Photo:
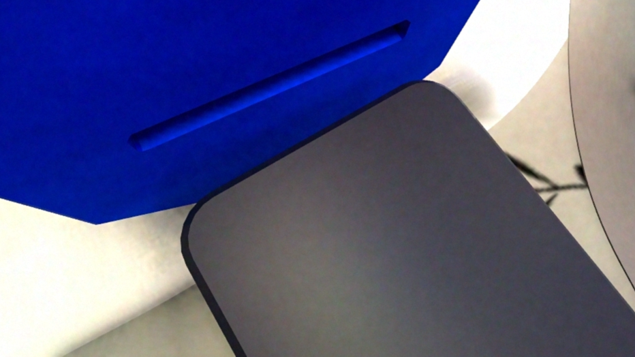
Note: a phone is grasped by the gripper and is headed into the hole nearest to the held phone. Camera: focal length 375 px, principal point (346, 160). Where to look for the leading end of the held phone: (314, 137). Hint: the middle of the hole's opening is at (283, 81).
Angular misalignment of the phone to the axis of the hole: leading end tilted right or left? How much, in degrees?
5° left
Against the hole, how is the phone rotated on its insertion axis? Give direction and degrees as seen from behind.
Clockwise 2°
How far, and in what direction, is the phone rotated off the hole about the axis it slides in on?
2 degrees clockwise
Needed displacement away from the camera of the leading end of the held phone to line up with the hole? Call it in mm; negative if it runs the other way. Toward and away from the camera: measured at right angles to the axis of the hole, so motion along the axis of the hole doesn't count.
-0.2
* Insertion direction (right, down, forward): [-0.49, -0.85, 0.22]
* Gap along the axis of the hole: 16.8 mm
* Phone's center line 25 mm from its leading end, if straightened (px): (365, 229)
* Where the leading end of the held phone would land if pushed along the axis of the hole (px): (283, 82)
